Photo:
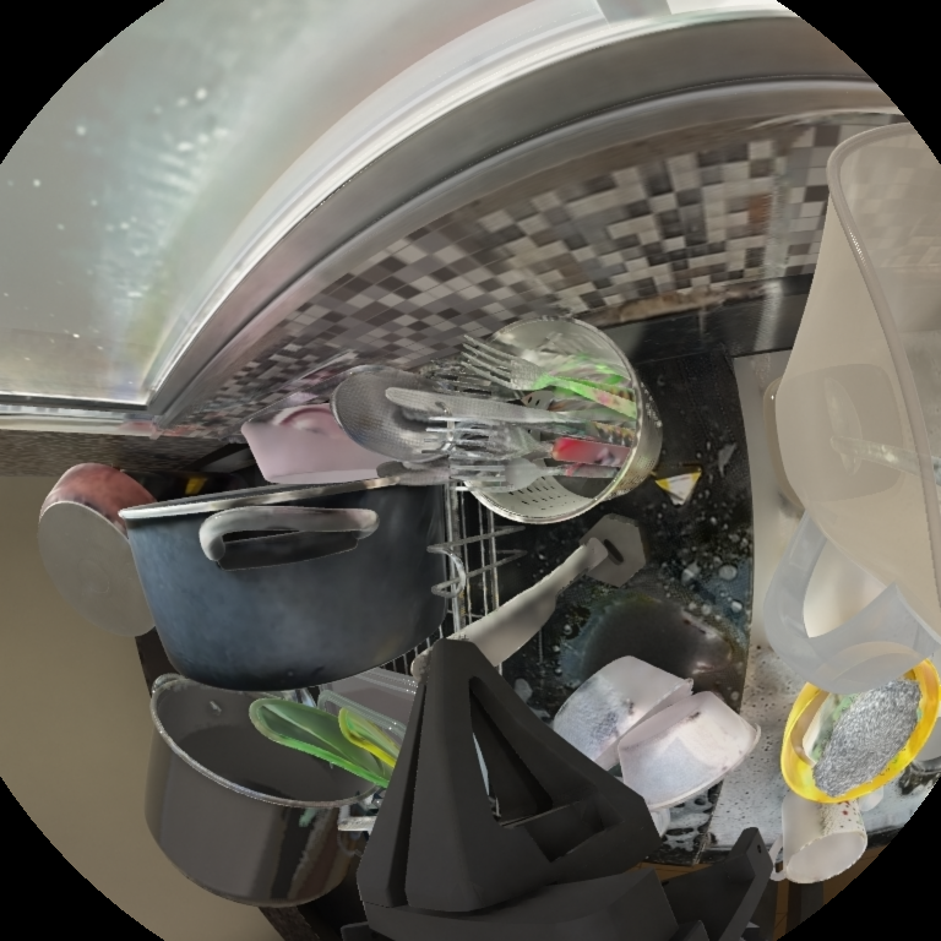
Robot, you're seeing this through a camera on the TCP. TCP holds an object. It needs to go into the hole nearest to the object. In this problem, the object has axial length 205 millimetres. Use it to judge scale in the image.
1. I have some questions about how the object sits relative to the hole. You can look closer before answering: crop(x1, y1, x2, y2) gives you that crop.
crop(550, 490, 680, 620)
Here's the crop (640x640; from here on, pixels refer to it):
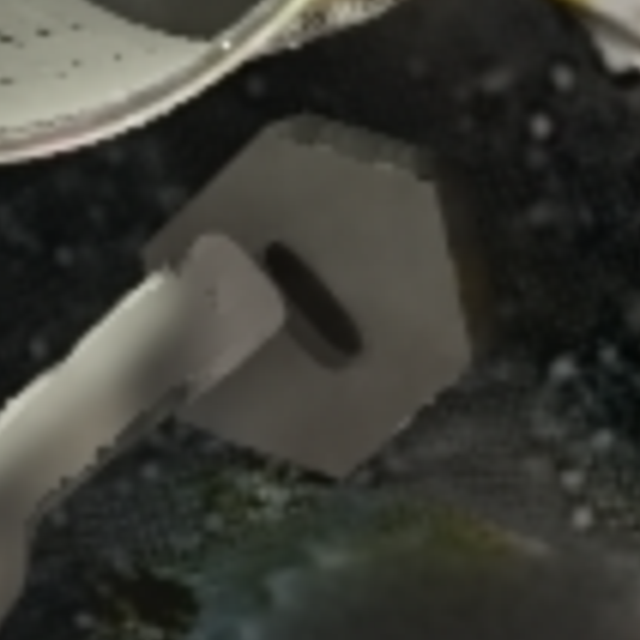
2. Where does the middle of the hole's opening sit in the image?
(304, 306)
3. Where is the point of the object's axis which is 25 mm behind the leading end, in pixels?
(212, 307)
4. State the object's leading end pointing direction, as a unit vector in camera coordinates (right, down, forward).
[0.53, -0.03, 0.85]
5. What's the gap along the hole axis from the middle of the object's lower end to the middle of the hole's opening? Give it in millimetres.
Unclear at this size: roughly 0 to 26 mm. A closer look would settle it.
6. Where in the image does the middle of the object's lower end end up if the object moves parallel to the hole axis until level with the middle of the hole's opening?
(270, 258)
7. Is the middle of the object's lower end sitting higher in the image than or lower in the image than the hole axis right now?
Higher
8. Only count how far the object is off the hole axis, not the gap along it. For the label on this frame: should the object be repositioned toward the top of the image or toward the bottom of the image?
Bottom
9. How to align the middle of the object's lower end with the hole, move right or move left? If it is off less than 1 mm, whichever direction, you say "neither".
Right
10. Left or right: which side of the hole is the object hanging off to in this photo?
left
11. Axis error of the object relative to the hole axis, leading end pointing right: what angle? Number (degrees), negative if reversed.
-2
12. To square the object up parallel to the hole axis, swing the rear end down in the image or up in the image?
Up
